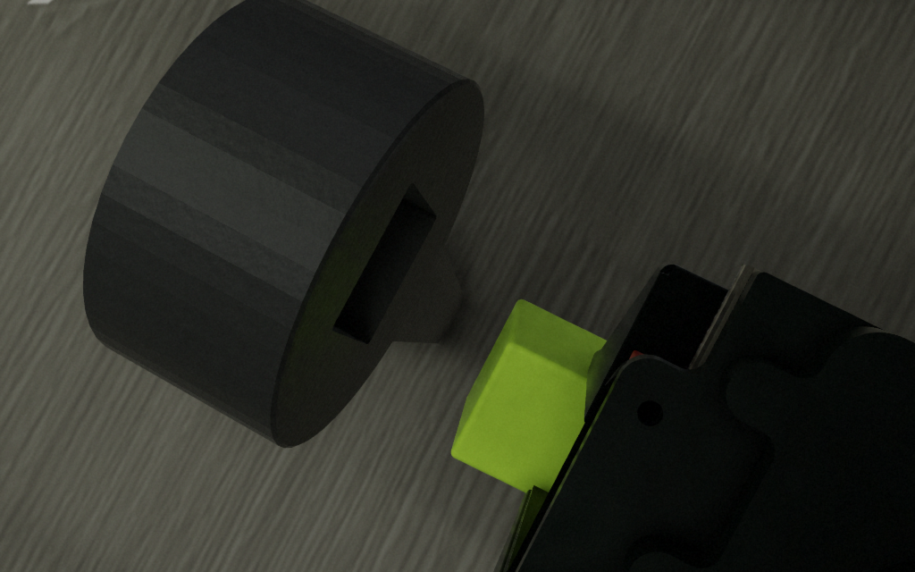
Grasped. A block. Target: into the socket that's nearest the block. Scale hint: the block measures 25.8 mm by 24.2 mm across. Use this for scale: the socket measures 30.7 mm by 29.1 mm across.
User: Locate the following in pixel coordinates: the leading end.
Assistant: (485, 373)

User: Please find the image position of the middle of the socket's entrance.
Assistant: (388, 268)

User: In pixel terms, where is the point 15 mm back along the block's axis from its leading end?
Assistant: (558, 409)

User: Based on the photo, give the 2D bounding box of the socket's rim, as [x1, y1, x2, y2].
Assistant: [330, 181, 437, 344]

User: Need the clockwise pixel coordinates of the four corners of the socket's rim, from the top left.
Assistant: (411, 181), (437, 216), (368, 344), (330, 330)

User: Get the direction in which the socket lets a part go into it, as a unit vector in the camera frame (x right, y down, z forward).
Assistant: [-0.87, -0.46, 0.17]

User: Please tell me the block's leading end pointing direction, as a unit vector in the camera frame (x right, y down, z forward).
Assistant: [-0.90, -0.44, -0.02]

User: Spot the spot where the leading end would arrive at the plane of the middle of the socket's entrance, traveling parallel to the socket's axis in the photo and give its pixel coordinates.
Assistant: (368, 310)

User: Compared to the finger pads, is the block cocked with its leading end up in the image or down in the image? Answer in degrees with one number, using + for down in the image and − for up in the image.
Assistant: 0

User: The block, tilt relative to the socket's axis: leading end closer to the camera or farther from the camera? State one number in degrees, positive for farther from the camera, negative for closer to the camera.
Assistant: -11

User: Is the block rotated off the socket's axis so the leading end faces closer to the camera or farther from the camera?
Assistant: Closer

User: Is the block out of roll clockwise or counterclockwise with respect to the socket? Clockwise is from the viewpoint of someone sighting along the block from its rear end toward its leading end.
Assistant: Counterclockwise

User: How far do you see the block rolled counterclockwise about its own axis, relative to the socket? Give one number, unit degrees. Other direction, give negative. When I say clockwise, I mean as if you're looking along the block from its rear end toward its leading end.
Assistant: 22

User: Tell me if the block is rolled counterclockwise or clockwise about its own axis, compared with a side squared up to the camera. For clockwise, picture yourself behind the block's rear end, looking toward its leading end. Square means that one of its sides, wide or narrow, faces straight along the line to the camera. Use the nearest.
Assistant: Counterclockwise

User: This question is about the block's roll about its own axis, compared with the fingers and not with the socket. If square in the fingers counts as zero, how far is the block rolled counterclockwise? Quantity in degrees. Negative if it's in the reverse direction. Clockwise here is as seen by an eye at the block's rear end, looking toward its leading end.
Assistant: 12

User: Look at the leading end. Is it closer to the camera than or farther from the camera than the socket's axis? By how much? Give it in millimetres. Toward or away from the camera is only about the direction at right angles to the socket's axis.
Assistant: Farther, 1.2 mm
